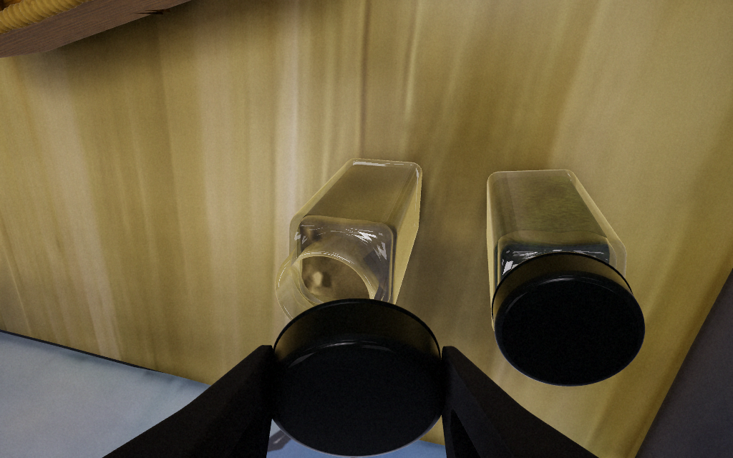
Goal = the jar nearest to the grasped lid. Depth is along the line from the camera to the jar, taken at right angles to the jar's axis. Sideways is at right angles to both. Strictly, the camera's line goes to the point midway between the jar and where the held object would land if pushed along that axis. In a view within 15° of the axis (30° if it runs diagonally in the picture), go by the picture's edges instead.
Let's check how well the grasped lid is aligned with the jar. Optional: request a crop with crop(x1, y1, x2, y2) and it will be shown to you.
crop(210, 108, 560, 458)
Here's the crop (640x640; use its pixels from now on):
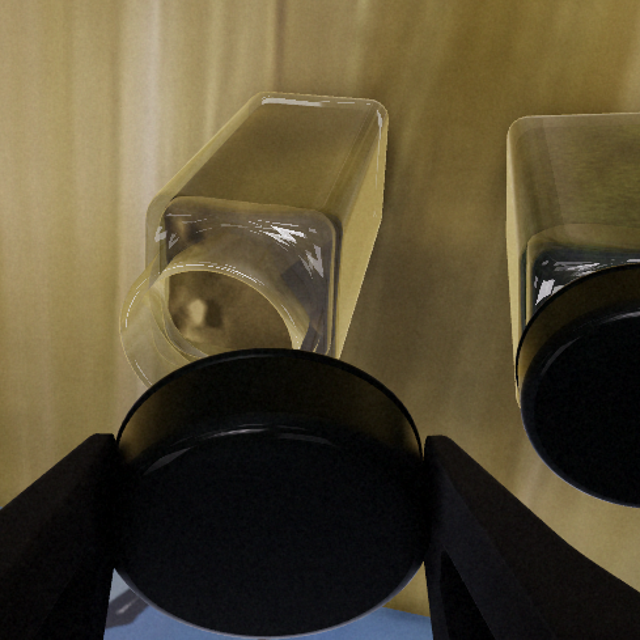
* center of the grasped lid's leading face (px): [268, 465]
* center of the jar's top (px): [210, 347]
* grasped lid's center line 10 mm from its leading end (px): [268, 523]
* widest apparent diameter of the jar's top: 199 px
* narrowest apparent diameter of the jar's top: 158 px
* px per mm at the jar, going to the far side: 4.2
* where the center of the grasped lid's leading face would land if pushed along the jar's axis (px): [315, 336]
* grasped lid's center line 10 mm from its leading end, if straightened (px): [249, 516]
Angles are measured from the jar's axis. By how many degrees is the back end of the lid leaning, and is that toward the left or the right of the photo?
15.3°, toward the right.
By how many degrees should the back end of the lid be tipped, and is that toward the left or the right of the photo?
15.3°, toward the left.
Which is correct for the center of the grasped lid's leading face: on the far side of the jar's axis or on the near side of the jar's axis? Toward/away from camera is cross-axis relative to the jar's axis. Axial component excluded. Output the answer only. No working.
near side
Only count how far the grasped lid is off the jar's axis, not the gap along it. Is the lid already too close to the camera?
Yes
